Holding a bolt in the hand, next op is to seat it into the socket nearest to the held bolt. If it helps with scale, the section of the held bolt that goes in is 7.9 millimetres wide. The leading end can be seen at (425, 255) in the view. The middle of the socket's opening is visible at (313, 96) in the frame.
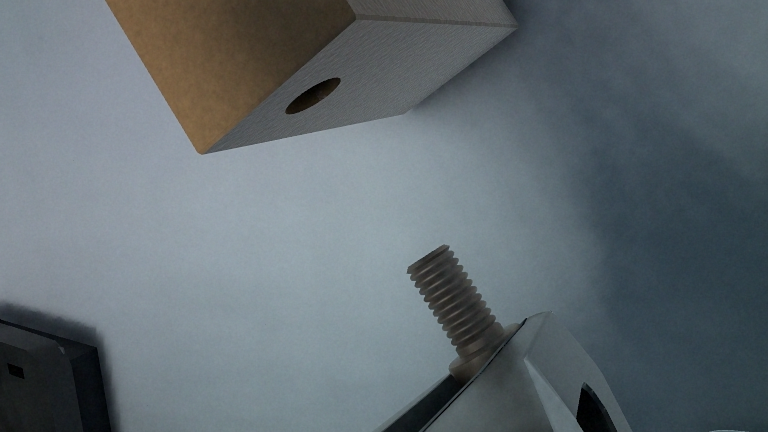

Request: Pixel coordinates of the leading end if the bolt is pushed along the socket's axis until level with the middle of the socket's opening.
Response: (320, 87)
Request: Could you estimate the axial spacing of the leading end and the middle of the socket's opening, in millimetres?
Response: 31.2 mm
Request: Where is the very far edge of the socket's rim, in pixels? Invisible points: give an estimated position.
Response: (317, 102)
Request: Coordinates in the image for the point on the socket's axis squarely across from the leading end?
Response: (416, 261)
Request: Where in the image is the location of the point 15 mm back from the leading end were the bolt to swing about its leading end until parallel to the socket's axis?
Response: (477, 339)
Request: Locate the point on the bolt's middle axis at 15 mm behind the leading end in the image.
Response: (479, 338)
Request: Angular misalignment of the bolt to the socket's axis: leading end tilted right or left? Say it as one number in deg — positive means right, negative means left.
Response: -1
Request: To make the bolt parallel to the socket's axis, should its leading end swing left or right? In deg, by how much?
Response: Right, 1 degree
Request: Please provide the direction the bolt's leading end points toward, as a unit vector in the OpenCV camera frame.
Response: [-0.54, -0.84, 0.09]
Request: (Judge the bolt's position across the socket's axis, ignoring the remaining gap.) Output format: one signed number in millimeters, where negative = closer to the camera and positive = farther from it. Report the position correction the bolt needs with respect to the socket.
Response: 2.5
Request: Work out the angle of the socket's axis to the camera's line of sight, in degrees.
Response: 75 degrees
